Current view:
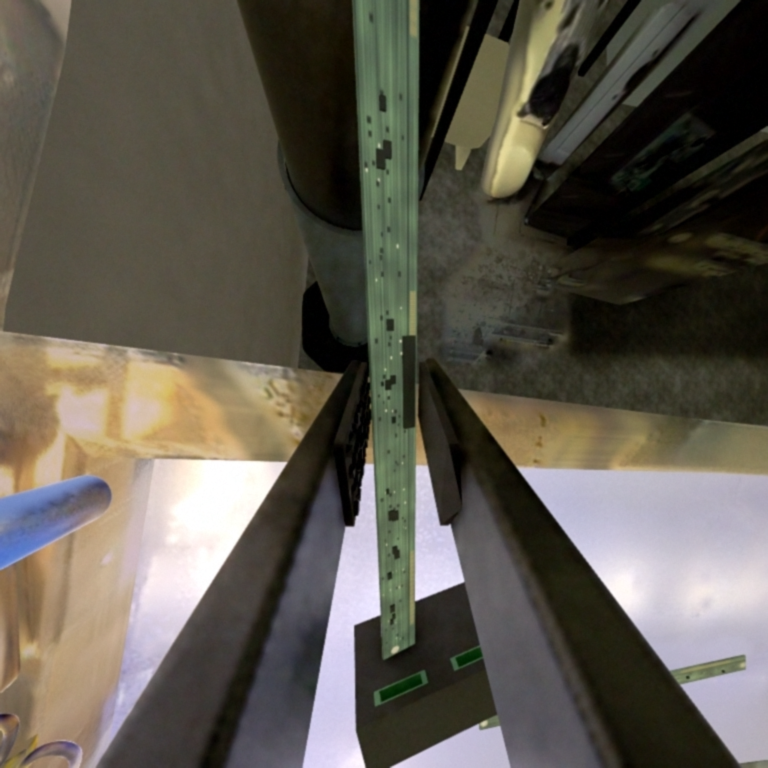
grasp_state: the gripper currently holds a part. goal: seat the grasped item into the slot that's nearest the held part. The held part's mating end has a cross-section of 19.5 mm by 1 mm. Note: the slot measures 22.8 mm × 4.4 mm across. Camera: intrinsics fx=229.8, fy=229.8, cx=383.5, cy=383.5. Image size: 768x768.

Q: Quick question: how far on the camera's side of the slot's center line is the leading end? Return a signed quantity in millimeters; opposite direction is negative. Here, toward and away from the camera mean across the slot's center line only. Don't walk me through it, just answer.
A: -12

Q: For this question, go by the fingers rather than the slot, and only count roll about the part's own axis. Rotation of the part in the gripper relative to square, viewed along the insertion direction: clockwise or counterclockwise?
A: Counterclockwise

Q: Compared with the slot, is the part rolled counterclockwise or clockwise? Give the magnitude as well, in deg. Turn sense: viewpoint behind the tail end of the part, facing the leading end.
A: counterclockwise, 9.4°

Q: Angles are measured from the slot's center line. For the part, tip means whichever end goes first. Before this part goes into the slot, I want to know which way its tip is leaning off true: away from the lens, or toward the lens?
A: Away from the lens

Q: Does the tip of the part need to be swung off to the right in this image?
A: Yes.

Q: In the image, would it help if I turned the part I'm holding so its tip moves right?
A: Yes

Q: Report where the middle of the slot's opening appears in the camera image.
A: (400, 687)

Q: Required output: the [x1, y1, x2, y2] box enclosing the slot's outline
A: [378, 673, 422, 702]

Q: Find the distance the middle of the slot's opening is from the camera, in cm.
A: 19.7 cm

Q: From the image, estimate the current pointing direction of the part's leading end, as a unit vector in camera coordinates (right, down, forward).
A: [0.03, 0.97, 0.25]

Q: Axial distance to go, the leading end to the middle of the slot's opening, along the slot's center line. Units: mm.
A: 4 mm

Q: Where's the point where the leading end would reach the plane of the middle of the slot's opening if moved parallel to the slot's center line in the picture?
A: (400, 656)

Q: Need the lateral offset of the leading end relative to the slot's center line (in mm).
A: 13 mm
